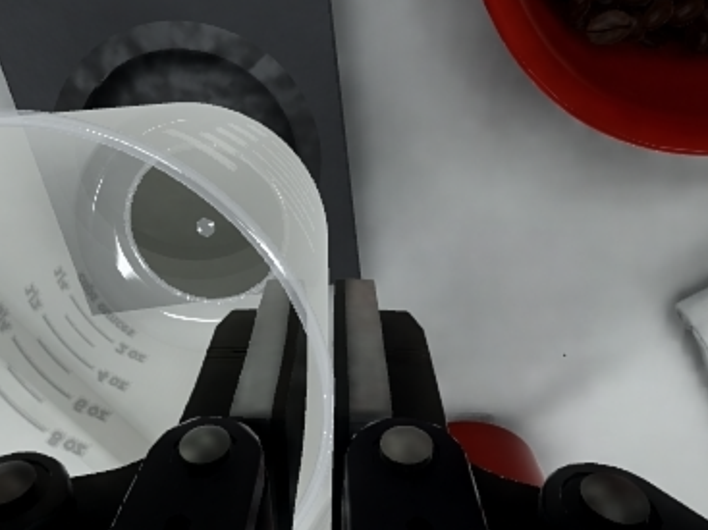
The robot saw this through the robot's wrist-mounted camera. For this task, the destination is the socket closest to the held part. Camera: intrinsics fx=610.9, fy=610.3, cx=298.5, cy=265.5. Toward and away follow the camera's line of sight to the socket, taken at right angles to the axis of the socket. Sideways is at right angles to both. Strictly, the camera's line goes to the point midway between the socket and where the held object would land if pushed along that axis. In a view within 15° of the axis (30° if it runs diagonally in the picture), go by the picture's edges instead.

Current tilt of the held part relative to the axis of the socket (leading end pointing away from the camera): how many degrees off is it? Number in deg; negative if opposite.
4

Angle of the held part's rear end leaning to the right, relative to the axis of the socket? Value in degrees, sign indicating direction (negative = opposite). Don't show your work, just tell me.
-10
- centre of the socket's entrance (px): (187, 163)
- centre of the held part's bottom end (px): (206, 226)
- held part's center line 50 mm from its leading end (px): (140, 300)
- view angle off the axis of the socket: 21°
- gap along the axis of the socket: 41.6 mm
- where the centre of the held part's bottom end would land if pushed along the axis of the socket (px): (221, 173)
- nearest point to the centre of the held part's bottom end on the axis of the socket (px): (165, 214)
